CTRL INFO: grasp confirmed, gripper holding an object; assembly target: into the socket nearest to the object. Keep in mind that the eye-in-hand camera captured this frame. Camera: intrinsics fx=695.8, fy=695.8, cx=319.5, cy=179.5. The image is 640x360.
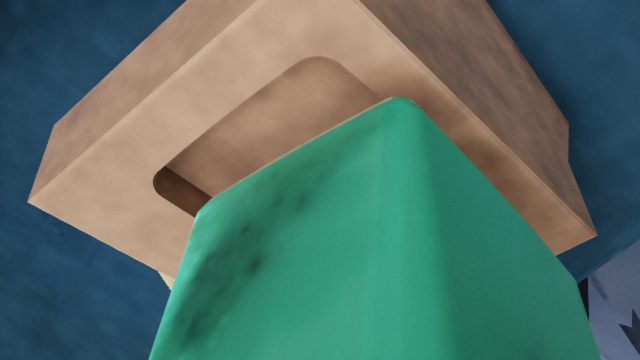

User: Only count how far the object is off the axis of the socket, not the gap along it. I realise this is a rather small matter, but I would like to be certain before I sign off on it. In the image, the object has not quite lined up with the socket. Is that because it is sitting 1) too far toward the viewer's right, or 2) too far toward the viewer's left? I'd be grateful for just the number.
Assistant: 1
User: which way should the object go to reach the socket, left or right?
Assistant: left
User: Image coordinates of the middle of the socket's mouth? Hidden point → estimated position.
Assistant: (331, 199)
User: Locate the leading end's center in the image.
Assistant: (391, 236)
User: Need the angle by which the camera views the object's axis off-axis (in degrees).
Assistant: 51 degrees
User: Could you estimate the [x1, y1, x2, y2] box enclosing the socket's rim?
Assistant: [138, 41, 512, 306]
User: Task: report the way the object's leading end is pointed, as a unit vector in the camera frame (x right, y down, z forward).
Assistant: [0.06, -0.72, 0.69]
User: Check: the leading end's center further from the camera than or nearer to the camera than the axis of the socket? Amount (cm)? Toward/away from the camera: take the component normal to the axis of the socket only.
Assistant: nearer, 0.68 cm
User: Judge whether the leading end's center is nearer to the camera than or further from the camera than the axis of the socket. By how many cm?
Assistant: nearer, 0.68 cm
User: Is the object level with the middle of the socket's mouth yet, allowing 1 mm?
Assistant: no
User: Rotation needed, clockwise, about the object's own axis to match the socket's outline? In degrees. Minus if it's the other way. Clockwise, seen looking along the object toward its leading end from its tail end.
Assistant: -3
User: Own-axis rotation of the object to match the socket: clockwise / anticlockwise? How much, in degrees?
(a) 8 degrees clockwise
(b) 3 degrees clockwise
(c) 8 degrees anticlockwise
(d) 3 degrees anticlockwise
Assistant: d
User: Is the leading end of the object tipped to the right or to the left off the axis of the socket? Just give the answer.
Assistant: right
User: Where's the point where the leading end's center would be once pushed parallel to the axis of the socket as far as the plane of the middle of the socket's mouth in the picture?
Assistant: (383, 176)
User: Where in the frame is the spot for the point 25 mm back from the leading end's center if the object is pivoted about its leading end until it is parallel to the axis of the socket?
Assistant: (403, 329)
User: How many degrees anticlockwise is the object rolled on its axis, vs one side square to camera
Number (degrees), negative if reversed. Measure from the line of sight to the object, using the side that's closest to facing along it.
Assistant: 35
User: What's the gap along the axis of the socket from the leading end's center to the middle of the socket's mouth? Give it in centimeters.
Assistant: 1.92 cm
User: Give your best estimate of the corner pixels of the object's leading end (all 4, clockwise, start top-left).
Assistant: (197, 199), (403, 81), (573, 270), (383, 338)
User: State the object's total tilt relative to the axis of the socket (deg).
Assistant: 5 degrees
